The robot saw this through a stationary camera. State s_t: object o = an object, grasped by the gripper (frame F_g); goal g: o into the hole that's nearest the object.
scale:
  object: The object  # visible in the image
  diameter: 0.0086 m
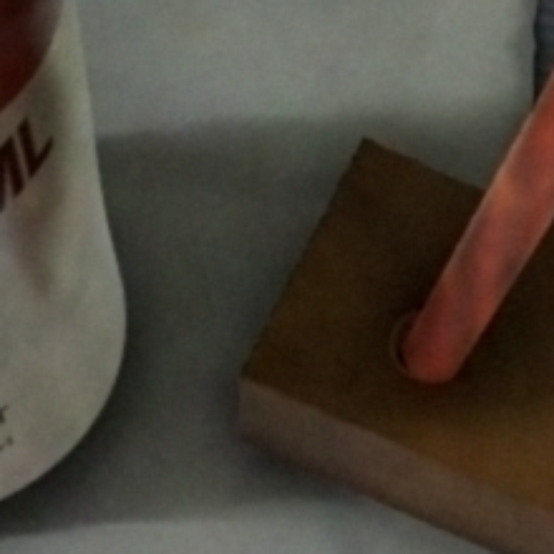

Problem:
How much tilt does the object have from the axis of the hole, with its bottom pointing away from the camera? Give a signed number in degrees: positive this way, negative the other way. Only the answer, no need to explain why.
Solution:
-6

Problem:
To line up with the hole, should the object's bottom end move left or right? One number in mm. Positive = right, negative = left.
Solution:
-0.7

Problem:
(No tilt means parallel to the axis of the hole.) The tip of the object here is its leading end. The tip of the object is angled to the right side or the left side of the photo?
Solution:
It is angled to the left side.

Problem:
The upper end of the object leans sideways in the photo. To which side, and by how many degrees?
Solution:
Right, 9°

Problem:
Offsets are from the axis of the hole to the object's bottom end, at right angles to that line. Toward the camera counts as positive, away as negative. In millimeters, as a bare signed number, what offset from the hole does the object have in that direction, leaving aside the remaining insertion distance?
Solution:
2.5

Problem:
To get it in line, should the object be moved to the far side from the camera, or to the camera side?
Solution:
To the far side from the camera, 2.5 mm.

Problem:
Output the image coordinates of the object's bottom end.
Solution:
(430, 357)

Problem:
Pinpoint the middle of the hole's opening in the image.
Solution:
(428, 345)

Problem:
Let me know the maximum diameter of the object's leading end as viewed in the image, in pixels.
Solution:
60 px

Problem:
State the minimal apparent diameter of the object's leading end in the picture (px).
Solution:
51 px

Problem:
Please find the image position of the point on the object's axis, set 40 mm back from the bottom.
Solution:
(514, 215)

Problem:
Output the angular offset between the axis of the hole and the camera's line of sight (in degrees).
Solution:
24°

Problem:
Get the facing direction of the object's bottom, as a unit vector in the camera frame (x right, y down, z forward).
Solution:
[-0.35, 0.36, 0.86]

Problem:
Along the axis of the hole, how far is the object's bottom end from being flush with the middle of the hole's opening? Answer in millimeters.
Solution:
1.8 mm

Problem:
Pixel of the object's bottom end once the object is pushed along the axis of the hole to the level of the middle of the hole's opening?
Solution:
(429, 361)

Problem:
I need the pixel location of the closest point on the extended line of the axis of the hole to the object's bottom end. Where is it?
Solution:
(429, 340)
